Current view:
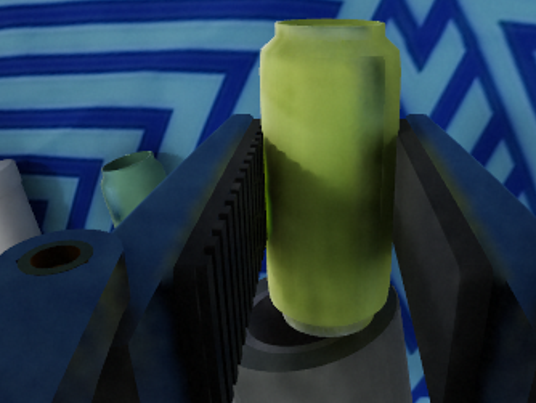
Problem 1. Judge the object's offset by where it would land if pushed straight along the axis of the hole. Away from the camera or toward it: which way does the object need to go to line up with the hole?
away

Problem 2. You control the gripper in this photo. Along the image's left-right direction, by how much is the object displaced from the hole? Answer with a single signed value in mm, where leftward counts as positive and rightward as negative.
-5 mm

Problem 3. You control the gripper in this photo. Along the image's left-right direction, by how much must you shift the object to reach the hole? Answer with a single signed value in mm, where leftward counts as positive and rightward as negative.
+5 mm

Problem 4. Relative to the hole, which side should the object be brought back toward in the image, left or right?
Left

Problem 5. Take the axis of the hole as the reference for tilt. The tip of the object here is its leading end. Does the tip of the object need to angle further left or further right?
Further right

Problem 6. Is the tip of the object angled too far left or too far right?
Too far left
